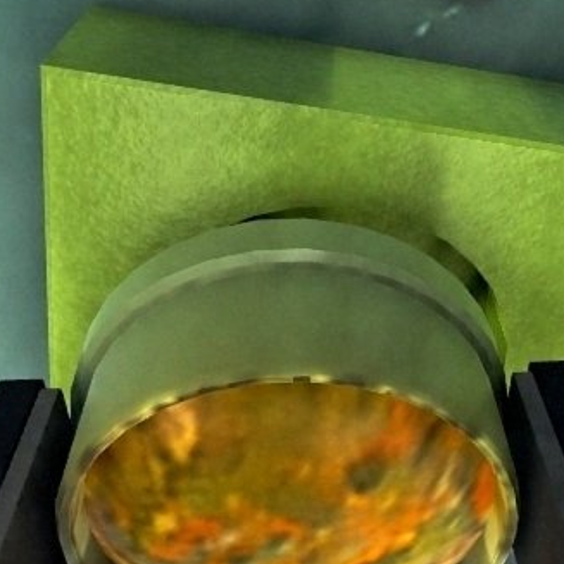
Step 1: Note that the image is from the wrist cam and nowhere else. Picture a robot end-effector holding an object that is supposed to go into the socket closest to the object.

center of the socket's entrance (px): (321, 364)
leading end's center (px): (292, 388)
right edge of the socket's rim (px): (505, 364)
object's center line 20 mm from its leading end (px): (292, 479)
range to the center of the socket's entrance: 15.4 cm
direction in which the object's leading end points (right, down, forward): [-0.05, -0.53, 0.84]
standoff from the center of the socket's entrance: 13.8 mm
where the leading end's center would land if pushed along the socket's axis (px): (294, 337)

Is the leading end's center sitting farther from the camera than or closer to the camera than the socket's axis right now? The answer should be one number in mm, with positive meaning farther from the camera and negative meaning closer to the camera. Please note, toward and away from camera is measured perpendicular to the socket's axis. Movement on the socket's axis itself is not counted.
-7.3

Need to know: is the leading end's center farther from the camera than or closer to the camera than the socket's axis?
closer

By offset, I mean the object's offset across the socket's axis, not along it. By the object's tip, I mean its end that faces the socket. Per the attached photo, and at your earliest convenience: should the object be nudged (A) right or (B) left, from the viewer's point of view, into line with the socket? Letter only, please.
A

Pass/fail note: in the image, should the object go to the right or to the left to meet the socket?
To the right

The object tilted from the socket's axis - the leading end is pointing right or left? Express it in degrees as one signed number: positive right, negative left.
-1

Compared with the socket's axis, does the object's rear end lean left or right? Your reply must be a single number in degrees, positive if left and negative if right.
-1
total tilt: 1 degree
